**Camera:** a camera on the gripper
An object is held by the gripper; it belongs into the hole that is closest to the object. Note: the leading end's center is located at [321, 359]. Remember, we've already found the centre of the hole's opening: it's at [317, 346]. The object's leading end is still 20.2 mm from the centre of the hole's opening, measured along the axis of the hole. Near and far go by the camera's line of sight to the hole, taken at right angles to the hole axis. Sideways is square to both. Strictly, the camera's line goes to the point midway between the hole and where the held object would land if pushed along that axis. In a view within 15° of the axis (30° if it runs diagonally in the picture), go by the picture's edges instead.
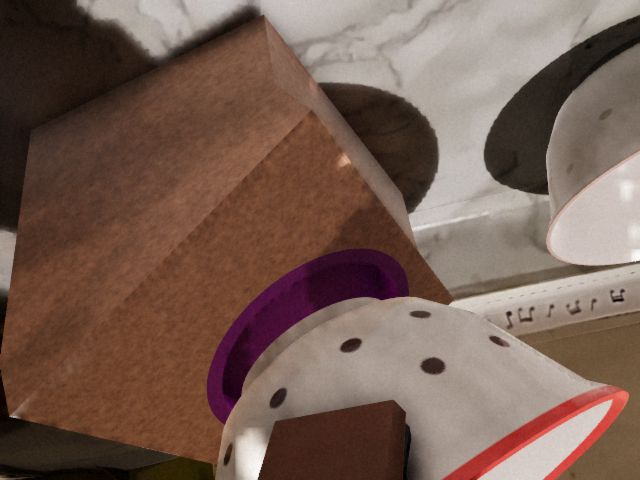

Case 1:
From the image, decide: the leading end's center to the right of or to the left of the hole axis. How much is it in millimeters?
1.6 mm left
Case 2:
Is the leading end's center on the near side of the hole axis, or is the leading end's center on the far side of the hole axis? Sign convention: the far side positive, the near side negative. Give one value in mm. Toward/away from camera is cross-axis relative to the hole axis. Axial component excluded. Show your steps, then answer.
Leading end at [321, 359], hole at [317, 346]
Gap along the axis ≈ 20.2 mm
Pushed straight in, it lands at [289, 318]
Its miss has a component of 39.4 px to the near side
Scale that way ≈ 1.64 px/mm
Offset = 39.4 / 1.64 = 24.0 mm
Answer: -24.0
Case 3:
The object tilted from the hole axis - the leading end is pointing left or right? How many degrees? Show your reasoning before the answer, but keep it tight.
Leading end at [321, 359]
10 mm back along its center line: [337, 385]
If it were straight, that would be at [338, 382]
The difference has a component of 2.7 px left
At about 3.37 px/mm, that's 2.7 / 3.37 = 0.8 mm
Its back end leans asin(0.8 / 10) = 5° that way, so its leading end points right
Answer: 5° right
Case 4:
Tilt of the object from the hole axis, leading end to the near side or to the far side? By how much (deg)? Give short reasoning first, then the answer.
Leading end at [321, 359]
10 mm back along its center line: [337, 385]
If it were straight, that would be at [338, 382]
The difference has a component of 1.7 px to the far side
At about 1.65 px/mm, that's 1.7 / 1.65 = 1.0 mm
Its back end leans asin(1.0 / 10) = 6° that way, so its leading end points to the near side
Answer: 6° to the near side
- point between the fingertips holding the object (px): [363, 445]
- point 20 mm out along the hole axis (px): [347, 385]
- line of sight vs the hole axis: 57°
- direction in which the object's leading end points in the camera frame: [-0.50, -0.63, 0.59]
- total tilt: 7°
